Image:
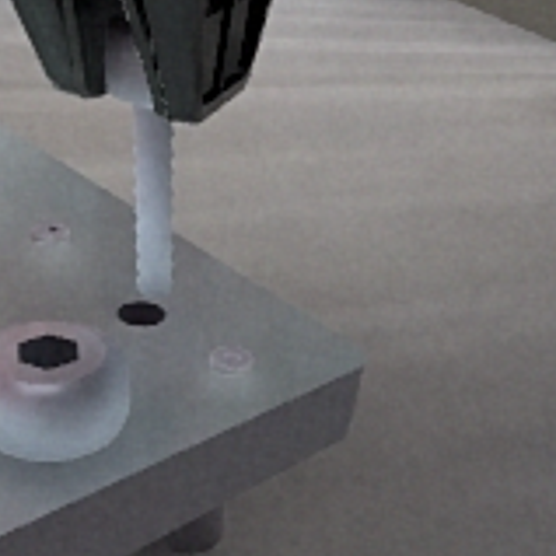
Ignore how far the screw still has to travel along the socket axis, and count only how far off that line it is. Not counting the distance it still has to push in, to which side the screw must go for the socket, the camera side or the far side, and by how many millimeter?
To the camera side, 1.7 mm.

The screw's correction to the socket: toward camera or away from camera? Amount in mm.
Toward camera, 1.7 mm.

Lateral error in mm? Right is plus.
1.3 mm

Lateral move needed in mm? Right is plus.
-1.3 mm

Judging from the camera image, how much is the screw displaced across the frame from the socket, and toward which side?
1.3 mm toward the right
